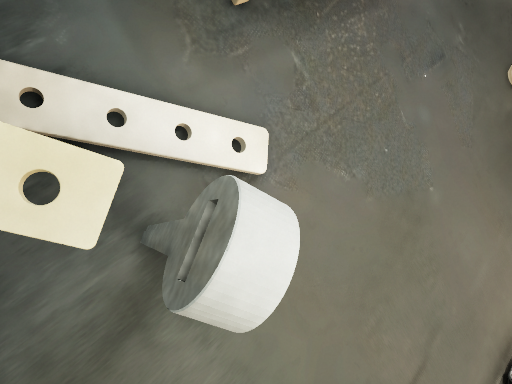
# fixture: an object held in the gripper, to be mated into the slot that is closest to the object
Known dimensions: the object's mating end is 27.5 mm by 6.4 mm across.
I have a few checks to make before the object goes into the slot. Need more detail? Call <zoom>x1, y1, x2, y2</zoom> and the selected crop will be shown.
<zoom>10, 74, 320, 384</zoom>
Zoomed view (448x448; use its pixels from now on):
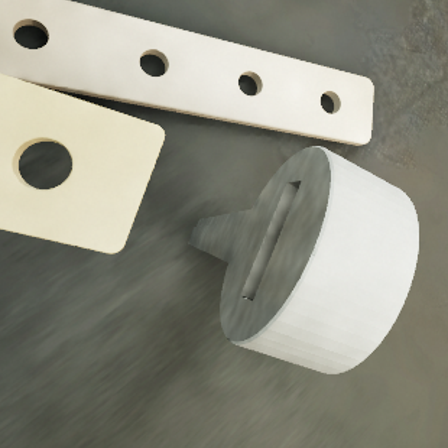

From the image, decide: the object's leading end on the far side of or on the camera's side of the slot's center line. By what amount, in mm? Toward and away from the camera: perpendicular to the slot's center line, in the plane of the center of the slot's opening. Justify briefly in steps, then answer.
Leading end at (146, 190), slot at (271, 238)
Gap along the axis ≈ 31.0 mm
Pushed straight in, it lands at (274, 245)
Its miss has a component of 6.0 px towards the camera
Scale that way ≈ 1.5 px/mm
Offset = 6.0 / 1.5 = 4.0 mm
So: camera's side, 4.0 mm

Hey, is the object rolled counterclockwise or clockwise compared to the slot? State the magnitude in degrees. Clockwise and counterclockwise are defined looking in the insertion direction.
clockwise, 4°

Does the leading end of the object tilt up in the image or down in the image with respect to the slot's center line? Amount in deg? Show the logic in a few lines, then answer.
Leading end at (146, 190)
20 mm back along its center line: (40, 160)
If it were straight, that would be at (45, 147)
The difference has a component of 14.1 px down in the image
At about 5.31 px/mm, that's 14.1 / 5.31 = 2.7 mm
Its tail end leans asin(2.7 / 20) = 8° that way, so its leading end points up in the image
So: up, 8°

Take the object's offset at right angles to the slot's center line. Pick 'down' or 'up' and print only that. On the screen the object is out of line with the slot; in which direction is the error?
down

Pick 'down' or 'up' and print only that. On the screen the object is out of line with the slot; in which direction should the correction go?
up

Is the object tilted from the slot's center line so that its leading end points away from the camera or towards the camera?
towards
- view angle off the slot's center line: 69°
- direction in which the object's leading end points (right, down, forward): [0.88, 0.31, 0.37]
